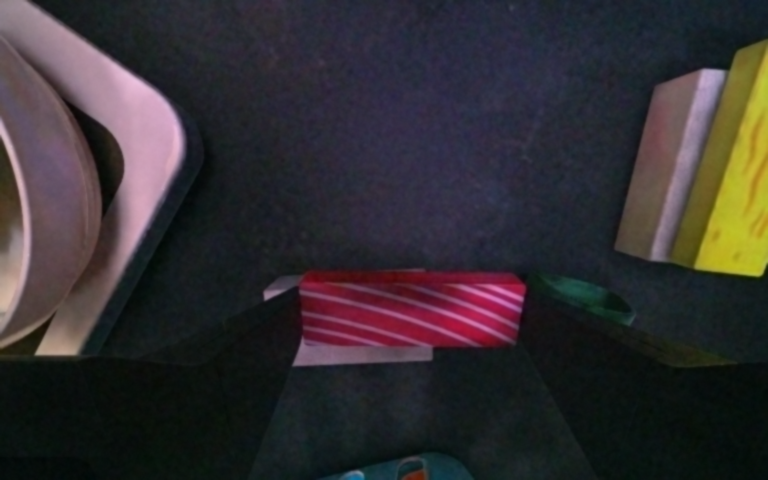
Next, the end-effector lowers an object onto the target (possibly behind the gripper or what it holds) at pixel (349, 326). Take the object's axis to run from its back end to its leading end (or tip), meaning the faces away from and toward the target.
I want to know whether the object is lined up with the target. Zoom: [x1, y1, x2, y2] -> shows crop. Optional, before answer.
[190, 0, 630, 440]
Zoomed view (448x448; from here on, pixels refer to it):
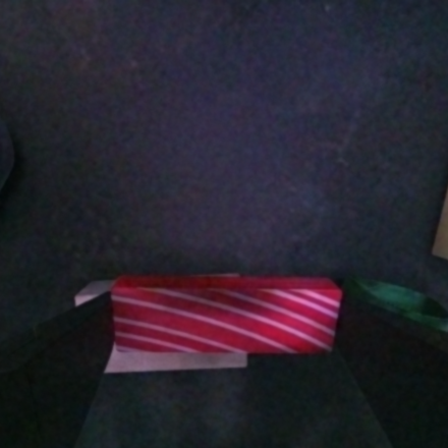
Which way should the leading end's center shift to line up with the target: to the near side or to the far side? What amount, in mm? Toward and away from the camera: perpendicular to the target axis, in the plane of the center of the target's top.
far side, 19 mm
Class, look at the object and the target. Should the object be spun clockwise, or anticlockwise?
anticlockwise
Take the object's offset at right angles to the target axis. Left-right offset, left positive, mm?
-23 mm
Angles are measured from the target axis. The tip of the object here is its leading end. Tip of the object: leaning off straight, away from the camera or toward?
Toward
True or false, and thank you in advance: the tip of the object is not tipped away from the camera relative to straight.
True
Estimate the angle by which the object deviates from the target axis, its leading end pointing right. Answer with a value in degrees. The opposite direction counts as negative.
-2
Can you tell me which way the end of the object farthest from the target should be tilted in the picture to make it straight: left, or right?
Left
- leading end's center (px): x=223, y=306
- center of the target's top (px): x=162, y=332
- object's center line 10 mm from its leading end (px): x=225, y=322
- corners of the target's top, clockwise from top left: x=72, y=295, x=245, y=286, x=248, y=368, x=85, y=375
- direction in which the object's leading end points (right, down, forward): [-0.01, -0.31, 0.95]
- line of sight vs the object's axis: 30 degrees
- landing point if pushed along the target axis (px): x=221, y=294
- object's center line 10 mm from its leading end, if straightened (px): x=224, y=319
